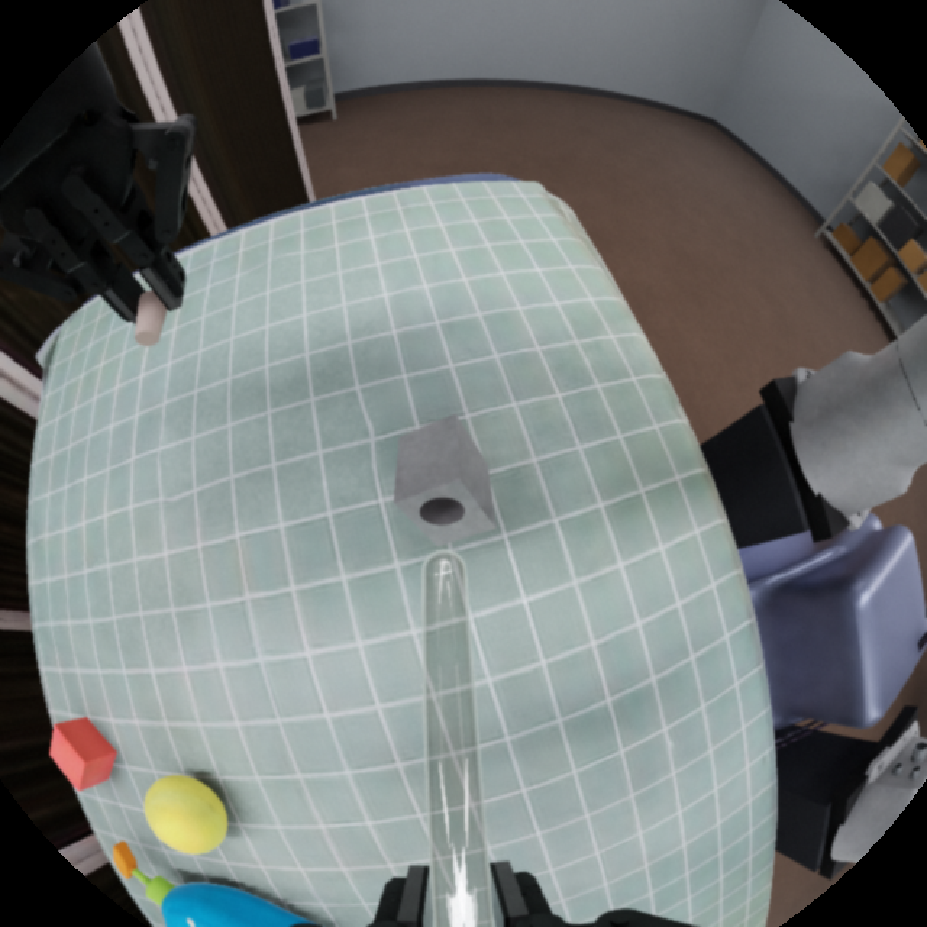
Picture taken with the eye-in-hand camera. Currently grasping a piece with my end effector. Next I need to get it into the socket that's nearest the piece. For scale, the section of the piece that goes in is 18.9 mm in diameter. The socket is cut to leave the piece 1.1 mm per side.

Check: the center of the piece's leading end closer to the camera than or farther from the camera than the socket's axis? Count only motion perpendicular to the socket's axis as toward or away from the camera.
Farther
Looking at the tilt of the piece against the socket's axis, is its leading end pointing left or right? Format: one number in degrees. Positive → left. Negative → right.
0
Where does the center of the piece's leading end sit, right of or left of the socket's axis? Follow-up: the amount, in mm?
0.1 mm left
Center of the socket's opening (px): [442, 512]
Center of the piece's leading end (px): [443, 553]
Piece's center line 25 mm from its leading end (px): [445, 605]
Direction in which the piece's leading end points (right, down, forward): [-0.06, -0.71, 0.71]
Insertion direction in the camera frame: [-0.06, -0.71, 0.70]
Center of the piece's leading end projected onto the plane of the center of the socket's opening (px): [442, 514]
